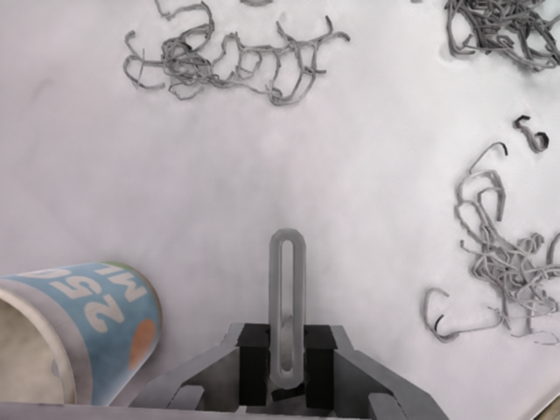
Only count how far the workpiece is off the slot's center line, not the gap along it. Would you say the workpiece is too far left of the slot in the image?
Yes
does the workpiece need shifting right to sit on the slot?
yes
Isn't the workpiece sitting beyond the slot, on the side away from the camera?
No
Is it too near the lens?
Yes
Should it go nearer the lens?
No
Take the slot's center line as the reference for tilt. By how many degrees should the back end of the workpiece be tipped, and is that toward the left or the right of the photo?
16°, toward the left.
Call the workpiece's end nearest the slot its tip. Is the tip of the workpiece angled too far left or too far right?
Too far left
